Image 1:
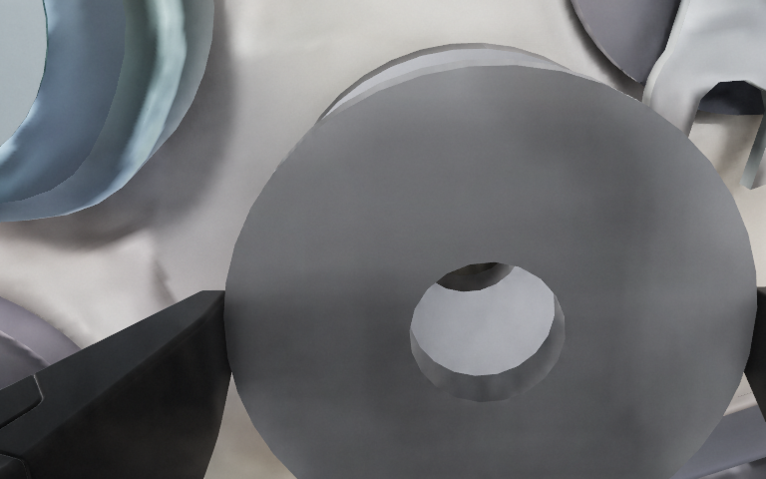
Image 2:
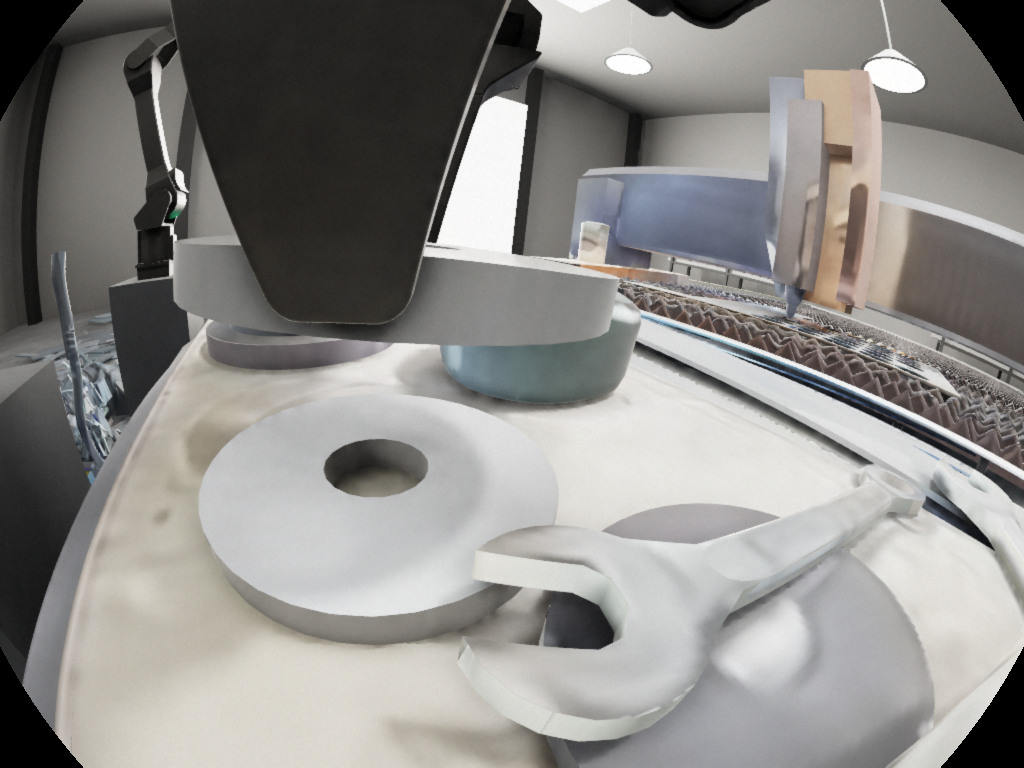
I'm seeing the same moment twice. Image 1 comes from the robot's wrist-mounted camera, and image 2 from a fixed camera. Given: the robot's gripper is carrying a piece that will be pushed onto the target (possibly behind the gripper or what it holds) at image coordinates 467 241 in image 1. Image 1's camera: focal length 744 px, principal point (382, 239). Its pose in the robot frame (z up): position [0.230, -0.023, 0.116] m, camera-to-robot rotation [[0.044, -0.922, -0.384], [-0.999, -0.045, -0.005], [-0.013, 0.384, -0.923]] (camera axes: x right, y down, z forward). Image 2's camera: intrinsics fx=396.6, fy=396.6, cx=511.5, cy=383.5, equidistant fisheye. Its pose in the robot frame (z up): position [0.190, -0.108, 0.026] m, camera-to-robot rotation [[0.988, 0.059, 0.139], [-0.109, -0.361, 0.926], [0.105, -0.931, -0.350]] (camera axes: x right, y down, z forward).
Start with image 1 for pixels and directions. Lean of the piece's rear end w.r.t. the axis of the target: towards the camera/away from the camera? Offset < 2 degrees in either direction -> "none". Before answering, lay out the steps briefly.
If it were straight, the piece would be seen about 29° from end-on
It's seen about 26° from end-on
Its rear end leans 29 - 26 = 3° towards the camera, so its leading end points away from the camera
So: towards
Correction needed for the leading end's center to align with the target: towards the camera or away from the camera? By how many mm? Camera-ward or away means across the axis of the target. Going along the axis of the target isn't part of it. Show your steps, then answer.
Image 1: leading end at (481, 311), target at (467, 241)
Image 2: leading end at (394, 285), target at (376, 464)
Let g be the gap along the axis, d the offset away from image 1's camera, and s the offset to the right in image 1
s ≈ -0.5 mm
In image 1 it looks 10.7 mm out along the axis: 0.4 g + 0.92 d = 10.7
In image 2 it looks 30.3 mm out along the axis: 0.84 g - 0.04 d - 0.54 s = 30.3
Solving: g = 35.6 mm, d = -3.8 mm
So: 3.8 mm away
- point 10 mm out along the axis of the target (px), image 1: (472, 262)
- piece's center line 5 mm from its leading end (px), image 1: (485, 326)
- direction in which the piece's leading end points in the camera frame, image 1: [0.02, -0.34, 0.94]
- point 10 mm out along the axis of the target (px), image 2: (373, 421)
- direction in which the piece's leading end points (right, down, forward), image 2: [-0.16, 0.93, 0.33]
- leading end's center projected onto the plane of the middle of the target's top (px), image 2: (393, 462)
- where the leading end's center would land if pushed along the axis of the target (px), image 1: (461, 224)
